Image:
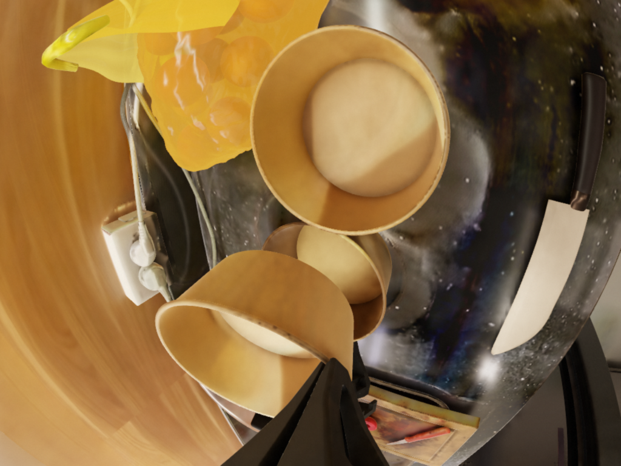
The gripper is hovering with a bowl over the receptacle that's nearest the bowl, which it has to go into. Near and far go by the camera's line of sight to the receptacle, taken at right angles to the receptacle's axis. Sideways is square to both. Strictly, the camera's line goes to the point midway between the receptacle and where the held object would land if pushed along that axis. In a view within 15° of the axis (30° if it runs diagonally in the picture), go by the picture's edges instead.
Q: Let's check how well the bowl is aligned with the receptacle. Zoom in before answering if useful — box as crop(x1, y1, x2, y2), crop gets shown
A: crop(140, 110, 490, 460)
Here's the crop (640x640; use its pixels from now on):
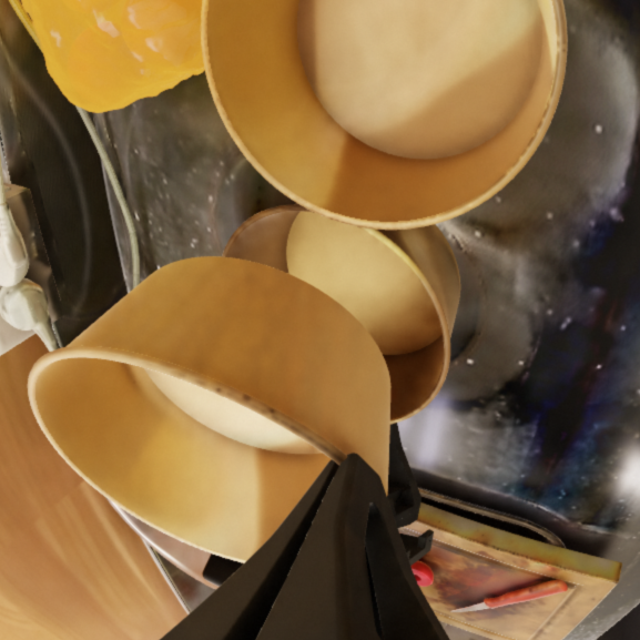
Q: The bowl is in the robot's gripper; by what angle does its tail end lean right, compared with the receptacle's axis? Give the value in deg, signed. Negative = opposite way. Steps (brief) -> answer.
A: Leading end at (252, 370)
50 mm back along its center line: (207, 464)
If it were straight, that would be at (176, 444)
The difference has a component of 35.3 px right
At about 2.7 px/mm, that's 35.3 / 2.7 = 13.1 mm
Its tail end leans asin(13.1 / 50) = 15° that way, so its leading end points left
=> 15
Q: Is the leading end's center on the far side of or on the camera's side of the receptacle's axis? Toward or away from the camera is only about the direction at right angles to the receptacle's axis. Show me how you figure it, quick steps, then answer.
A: Leading end at (252, 370), receptacle at (321, 329)
Gap along the axis ≈ 60.9 mm
Pushed straight in, it lands at (319, 300)
Its miss has a component of 20.3 px towards the camera
Scale that way ≈ 1.34 px/mm
Offset = 20.3 / 1.34 = 15.1 mm
=> Camera's side
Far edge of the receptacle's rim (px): (269, 382)
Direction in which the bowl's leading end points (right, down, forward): [0.26, -0.51, 0.82]
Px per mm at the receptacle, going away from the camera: 1.3
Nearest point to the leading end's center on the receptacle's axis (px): (257, 400)
